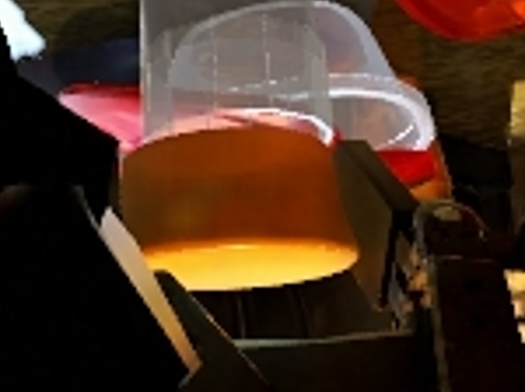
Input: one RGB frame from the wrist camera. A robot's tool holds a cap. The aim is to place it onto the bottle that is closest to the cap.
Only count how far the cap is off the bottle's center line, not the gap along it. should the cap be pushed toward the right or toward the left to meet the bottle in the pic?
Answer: toward the right

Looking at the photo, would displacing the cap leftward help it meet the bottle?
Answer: No

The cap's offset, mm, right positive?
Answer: -3 mm
